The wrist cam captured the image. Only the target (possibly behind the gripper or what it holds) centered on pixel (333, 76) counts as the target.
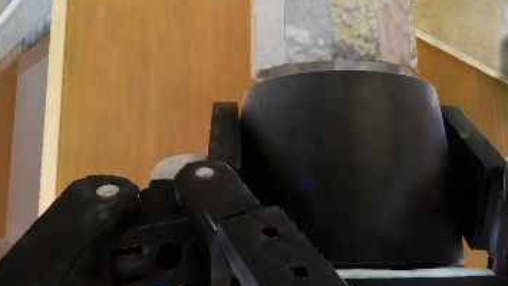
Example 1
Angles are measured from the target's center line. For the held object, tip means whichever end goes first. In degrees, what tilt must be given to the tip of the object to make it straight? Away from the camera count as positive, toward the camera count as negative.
-4°

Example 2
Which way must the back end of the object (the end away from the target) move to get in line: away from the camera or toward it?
Away from the camera

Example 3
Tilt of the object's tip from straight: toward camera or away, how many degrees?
Away, 4°

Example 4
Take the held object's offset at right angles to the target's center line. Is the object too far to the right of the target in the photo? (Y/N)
Y

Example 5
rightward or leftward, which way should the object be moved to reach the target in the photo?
leftward

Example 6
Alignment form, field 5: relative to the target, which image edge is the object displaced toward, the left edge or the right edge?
Right edge

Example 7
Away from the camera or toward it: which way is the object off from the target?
toward

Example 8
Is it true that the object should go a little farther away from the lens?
Yes

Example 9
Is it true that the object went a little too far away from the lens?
No
